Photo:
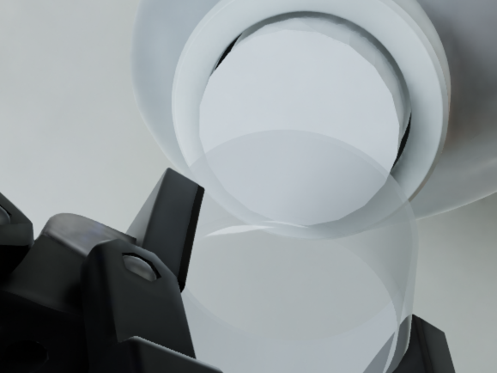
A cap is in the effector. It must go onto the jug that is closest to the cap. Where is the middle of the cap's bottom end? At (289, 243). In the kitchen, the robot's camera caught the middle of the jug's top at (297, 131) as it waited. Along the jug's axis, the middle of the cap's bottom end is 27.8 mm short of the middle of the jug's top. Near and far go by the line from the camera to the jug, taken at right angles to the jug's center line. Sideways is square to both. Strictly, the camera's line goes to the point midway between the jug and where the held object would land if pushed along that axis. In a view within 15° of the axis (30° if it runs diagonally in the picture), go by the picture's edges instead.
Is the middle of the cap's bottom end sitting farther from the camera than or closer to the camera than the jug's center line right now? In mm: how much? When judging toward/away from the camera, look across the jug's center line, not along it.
farther, 9.0 mm
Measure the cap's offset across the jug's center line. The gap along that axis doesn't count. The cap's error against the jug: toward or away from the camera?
Away
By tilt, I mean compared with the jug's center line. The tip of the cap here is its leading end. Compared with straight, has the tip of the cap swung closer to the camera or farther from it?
closer
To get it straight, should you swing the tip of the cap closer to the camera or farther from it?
farther
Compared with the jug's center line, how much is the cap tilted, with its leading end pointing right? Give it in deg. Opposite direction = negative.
-8
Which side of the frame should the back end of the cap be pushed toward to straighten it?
Left
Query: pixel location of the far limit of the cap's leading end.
(238, 332)
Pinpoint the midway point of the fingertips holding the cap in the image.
(277, 295)
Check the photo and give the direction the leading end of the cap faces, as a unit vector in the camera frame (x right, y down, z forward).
[0.09, -0.55, 0.83]
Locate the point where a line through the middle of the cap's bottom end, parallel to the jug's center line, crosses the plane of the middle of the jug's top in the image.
(315, 188)
